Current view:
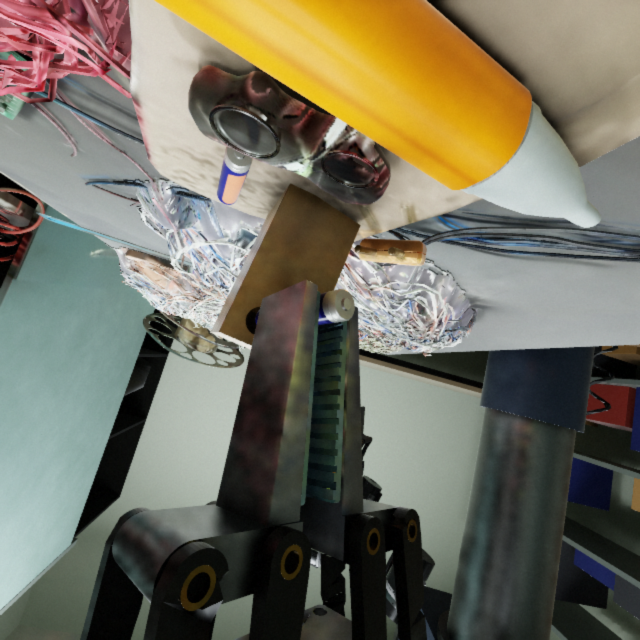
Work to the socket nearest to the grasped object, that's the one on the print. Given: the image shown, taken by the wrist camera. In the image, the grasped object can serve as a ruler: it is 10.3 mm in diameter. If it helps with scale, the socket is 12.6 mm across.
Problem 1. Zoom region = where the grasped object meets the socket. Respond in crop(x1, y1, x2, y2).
crop(200, 270, 300, 370)
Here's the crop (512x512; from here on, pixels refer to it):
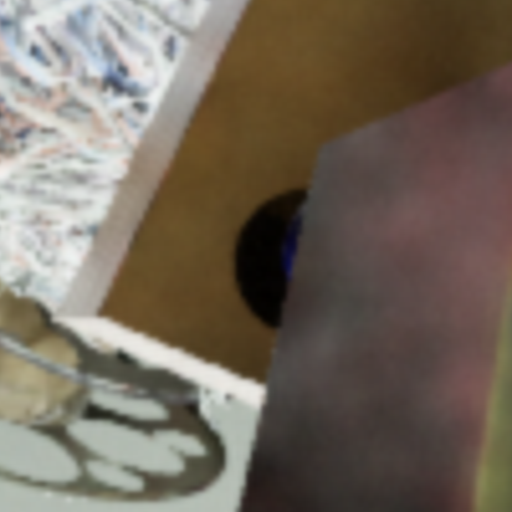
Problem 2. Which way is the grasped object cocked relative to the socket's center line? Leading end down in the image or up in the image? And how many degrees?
Can't tell exactly from this view: somewhere between 22° up and 21° down. I'd look again from closer, or from another side.
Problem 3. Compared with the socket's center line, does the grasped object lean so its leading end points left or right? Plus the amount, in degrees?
Unclear from this view: probably between 48° left and 5° left. I'd look again from closer, or from another side.
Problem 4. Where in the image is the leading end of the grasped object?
[334, 258]
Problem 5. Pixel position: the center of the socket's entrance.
[309, 263]
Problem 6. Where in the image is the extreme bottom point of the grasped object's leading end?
[337, 322]
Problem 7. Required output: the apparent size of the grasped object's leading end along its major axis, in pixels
128 px
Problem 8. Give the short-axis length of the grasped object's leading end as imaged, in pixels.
105 px
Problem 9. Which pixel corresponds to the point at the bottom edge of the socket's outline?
[309, 338]
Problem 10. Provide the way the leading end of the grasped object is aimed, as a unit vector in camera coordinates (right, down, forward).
[-0.70, 0.12, 0.71]
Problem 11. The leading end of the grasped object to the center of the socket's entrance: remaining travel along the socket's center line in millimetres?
Can't tell exactly from nearly end-on: probably 0 to 14 mm. A side view would help.
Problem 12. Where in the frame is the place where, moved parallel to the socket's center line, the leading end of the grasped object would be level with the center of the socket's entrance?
[316, 261]
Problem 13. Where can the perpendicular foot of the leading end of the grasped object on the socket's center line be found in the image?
[327, 260]
